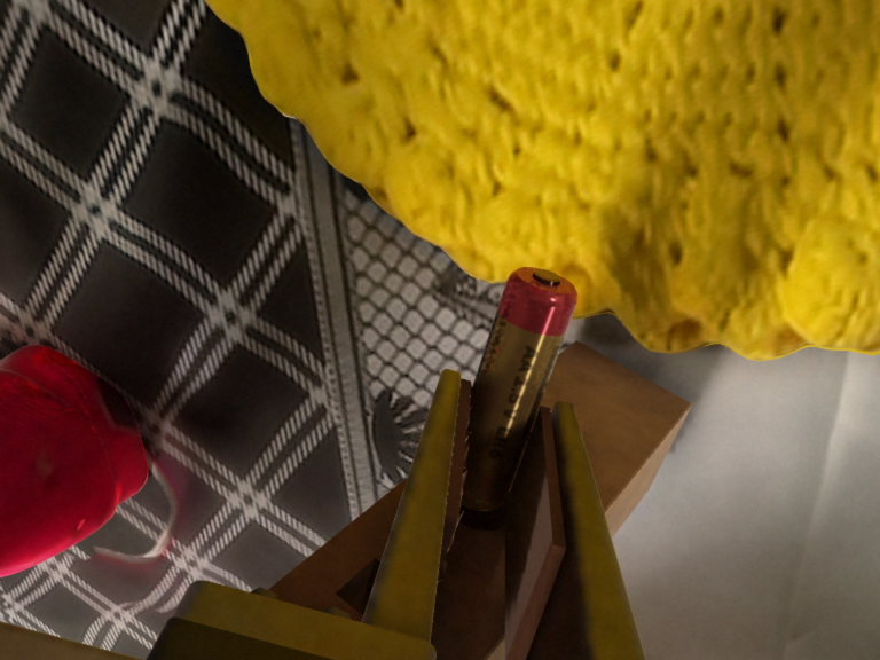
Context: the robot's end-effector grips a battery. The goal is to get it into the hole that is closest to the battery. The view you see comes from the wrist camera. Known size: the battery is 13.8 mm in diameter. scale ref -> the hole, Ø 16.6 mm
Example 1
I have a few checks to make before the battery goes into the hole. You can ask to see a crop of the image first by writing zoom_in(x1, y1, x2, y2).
zoom_in(220, 310, 560, 650)
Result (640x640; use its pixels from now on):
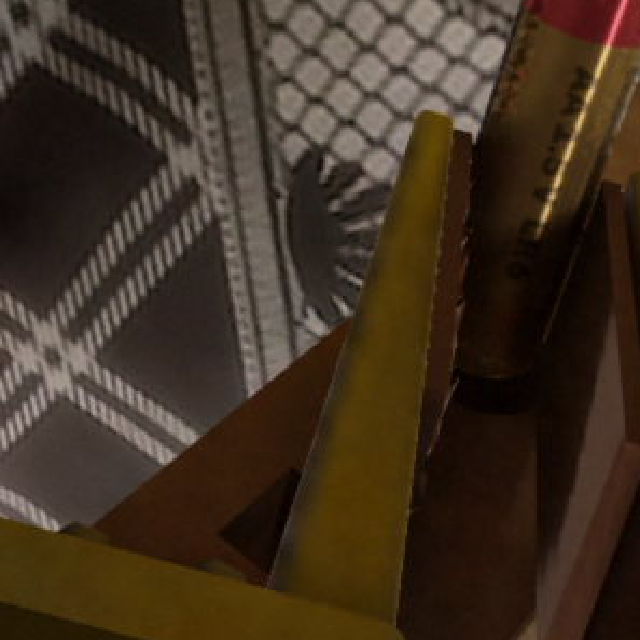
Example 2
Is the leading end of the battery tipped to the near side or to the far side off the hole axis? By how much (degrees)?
9° to the near side
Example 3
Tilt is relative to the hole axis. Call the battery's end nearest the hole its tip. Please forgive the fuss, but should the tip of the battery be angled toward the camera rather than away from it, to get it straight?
No
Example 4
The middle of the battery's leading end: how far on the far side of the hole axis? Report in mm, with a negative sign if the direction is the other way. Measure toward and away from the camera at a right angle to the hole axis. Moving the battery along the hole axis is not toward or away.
-2.8
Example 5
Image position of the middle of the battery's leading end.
(475, 342)
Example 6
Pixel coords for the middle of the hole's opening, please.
(485, 359)
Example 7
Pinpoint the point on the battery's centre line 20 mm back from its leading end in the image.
(528, 190)
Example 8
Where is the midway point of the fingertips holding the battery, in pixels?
(507, 252)
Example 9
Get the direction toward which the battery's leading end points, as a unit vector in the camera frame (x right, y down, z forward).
[-0.26, 0.88, 0.40]
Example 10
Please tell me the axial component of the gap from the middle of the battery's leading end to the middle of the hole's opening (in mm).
4.4
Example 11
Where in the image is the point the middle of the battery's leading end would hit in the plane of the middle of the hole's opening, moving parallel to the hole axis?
(466, 370)
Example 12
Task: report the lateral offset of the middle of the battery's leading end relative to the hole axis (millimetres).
3.2
